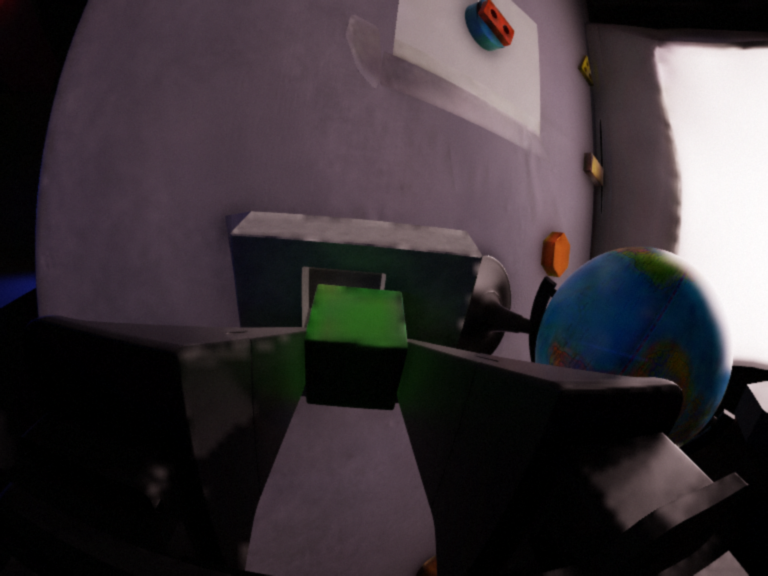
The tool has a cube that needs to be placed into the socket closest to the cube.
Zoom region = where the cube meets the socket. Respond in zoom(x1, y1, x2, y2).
zoom(240, 220, 420, 400)
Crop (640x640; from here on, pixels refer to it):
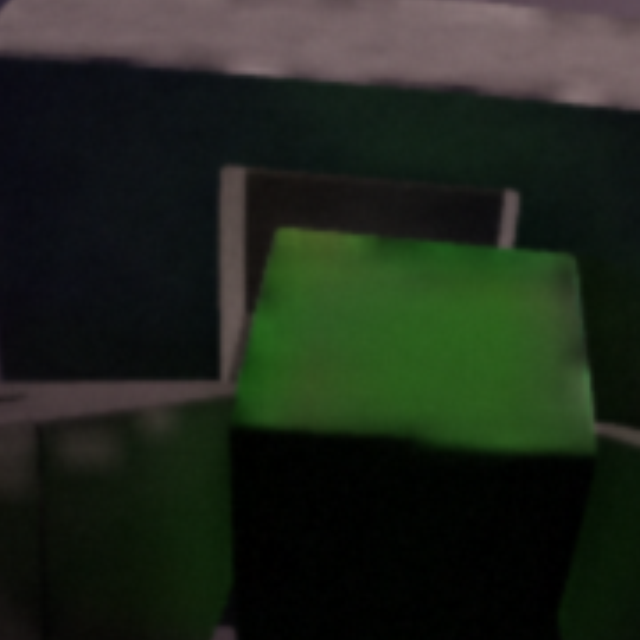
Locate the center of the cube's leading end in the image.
x=414, y=356
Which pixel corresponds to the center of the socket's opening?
x=361, y=303
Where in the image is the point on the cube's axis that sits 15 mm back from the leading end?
x=407, y=463
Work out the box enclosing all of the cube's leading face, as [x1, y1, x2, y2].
[272, 223, 576, 470]
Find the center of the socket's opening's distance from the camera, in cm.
12.1 cm
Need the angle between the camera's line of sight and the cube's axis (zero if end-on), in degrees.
38
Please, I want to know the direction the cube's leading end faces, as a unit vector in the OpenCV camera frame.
[-0.02, -0.54, 0.84]
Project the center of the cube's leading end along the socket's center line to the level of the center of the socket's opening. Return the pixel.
x=415, y=328
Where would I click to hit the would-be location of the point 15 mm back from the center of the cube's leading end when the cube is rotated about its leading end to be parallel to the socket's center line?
x=408, y=459
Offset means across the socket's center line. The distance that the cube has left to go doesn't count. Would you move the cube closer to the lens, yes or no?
Yes
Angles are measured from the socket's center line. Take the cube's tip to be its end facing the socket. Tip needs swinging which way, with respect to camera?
Away from the camera.
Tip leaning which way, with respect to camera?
Toward the camera.
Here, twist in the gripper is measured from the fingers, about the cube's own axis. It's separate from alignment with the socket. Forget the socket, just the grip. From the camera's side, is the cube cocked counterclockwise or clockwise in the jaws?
counterclockwise
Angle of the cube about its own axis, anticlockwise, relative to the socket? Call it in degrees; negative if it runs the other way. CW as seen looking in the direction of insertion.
0
